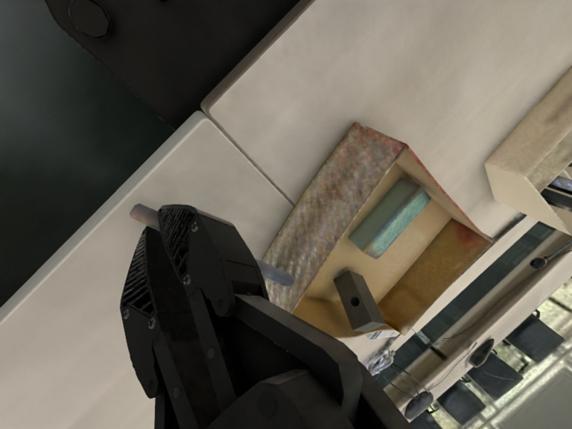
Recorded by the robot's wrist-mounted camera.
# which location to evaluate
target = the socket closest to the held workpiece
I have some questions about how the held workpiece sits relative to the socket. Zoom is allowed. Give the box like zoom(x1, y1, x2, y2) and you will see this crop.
zoom(260, 220, 430, 390)
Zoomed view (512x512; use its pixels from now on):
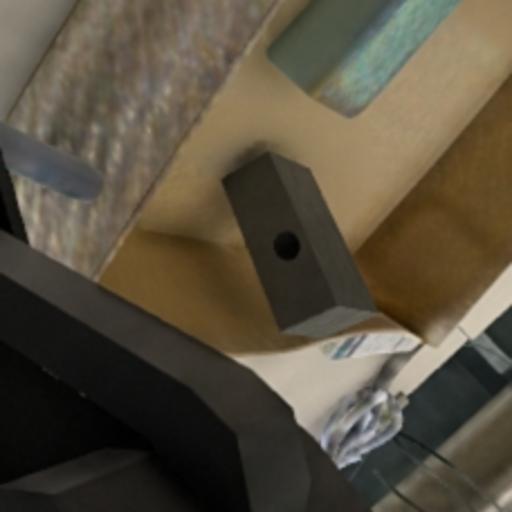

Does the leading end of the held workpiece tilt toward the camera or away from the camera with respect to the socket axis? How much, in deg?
3.7° toward

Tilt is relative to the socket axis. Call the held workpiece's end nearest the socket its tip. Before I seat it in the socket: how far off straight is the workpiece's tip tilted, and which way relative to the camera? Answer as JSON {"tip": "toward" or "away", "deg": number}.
{"tip": "toward", "deg": 3.7}

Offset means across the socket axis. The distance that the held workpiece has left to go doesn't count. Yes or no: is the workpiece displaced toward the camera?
Yes

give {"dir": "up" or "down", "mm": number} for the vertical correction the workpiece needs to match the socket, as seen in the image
{"dir": "down", "mm": 2}

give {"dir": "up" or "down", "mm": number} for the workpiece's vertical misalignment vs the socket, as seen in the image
{"dir": "up", "mm": 2}
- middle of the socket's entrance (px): (286, 245)
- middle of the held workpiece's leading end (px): (93, 187)
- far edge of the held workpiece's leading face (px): (81, 184)
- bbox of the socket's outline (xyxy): [274, 231, 300, 260]
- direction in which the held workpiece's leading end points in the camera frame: [0.68, 0.46, 0.57]
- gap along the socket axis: 142 mm
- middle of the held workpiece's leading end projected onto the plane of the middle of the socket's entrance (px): (302, 245)
